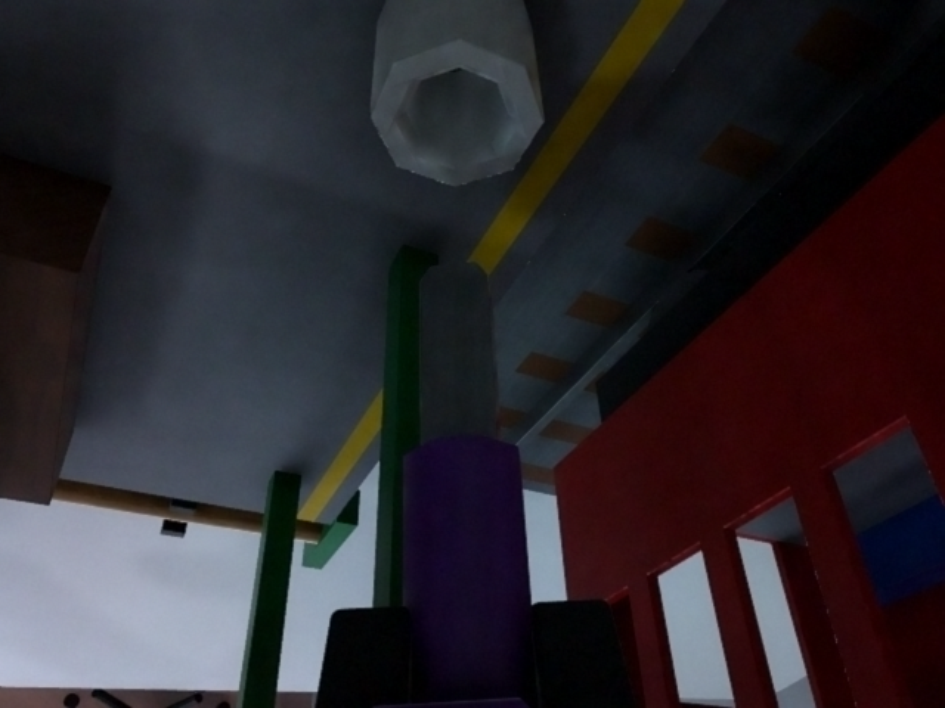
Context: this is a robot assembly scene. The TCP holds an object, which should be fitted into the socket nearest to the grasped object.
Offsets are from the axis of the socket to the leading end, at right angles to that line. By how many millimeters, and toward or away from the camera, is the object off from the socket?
4.9 mm away from the camera.
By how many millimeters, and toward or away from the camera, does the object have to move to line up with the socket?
4.9 mm toward the camera.
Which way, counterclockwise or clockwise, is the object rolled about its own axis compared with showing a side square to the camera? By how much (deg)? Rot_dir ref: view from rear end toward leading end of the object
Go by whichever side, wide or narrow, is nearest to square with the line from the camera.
6° counterclockwise
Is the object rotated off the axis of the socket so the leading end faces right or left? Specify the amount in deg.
1° left
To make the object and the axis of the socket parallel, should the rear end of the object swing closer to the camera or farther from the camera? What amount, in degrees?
7° closer
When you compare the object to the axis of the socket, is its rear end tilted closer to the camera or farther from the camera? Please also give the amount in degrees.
7° farther
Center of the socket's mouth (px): x=457, y=120
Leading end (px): x=456, y=276
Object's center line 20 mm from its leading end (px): x=462, y=424
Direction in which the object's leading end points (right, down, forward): [-0.04, -0.86, 0.51]
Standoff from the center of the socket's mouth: 24.4 mm
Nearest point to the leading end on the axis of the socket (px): x=461, y=247
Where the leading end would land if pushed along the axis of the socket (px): x=453, y=149
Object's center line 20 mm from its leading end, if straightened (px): x=459, y=413
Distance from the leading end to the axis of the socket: 4.9 mm
